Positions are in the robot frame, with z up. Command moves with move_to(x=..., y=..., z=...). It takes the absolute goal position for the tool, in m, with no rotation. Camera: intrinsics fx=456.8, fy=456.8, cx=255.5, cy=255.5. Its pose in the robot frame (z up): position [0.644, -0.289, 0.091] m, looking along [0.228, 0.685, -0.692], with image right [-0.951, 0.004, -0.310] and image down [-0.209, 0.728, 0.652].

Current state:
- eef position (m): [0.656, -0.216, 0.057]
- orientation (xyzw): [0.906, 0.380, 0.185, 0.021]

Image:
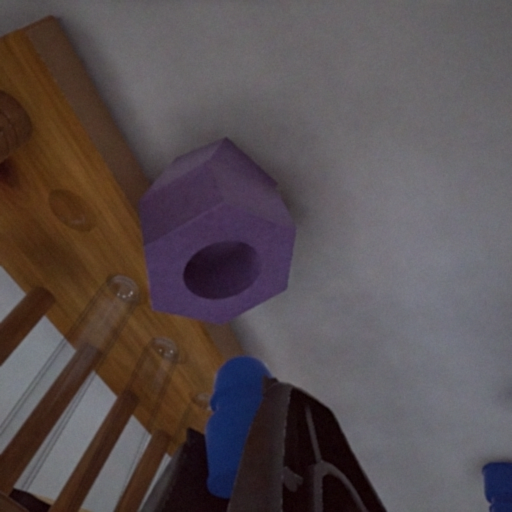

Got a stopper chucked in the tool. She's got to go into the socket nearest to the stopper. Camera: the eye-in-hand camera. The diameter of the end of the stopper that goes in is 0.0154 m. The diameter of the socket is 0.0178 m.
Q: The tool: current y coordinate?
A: -0.216
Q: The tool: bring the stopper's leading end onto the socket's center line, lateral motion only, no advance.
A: move_to(x=0.654, y=-0.216, z=0.056)
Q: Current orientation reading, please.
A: [0.906, 0.380, 0.185, 0.021]
